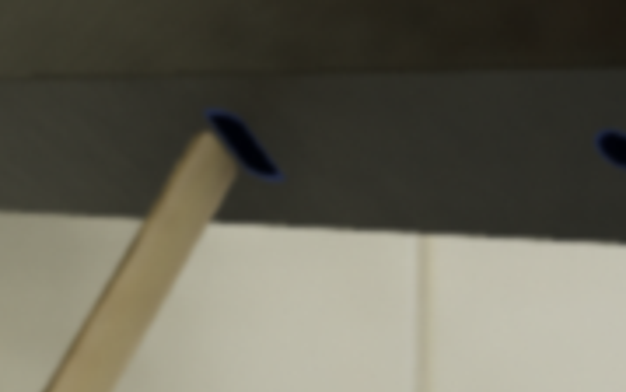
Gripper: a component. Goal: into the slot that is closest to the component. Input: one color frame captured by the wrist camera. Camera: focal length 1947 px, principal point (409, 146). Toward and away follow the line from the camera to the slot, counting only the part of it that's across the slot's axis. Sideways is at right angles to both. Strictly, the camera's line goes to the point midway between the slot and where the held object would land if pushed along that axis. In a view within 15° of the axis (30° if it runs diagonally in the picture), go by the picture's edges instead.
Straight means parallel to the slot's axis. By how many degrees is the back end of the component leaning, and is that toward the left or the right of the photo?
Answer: 3°, toward the right.
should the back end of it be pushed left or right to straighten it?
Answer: left
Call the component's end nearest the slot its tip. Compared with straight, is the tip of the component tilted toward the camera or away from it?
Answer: The tip is tilted 5° away from the camera.
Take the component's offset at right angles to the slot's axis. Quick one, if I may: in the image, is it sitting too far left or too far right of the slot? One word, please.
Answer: left
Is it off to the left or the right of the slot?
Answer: left
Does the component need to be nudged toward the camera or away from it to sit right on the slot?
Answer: Away from it
